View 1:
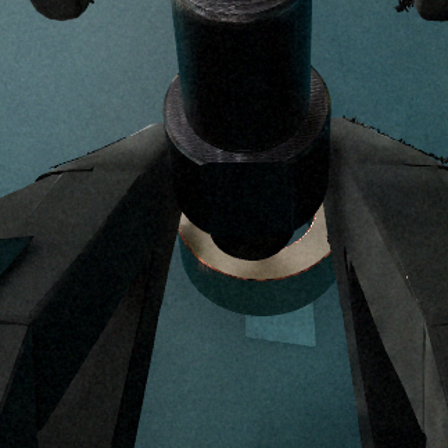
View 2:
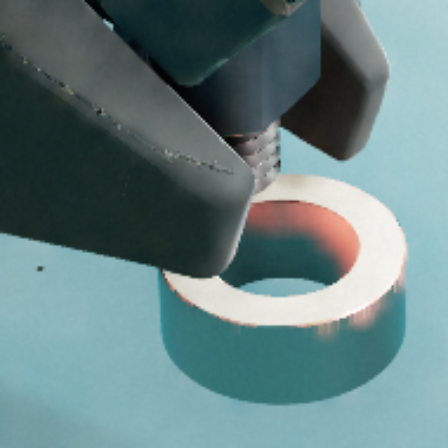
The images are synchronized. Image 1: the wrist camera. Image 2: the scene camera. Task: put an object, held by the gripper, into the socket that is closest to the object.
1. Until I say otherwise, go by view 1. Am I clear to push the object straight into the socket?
Not yet. Shift the object 2 mm right and 7 mm away from the camera. Then slide it straight in.
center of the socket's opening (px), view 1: (261, 206)
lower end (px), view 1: (251, 229)
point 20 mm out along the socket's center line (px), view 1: (259, 118)
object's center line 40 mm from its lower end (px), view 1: (241, 24)
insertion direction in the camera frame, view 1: [0.05, 0.51, 0.86]
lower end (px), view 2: (225, 175)
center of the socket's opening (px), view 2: (281, 247)
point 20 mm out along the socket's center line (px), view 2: (277, 83)
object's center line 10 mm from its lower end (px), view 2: (222, 93)
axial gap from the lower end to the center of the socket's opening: 5 mm
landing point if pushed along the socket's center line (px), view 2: (226, 217)
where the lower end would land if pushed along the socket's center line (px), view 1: (251, 250)
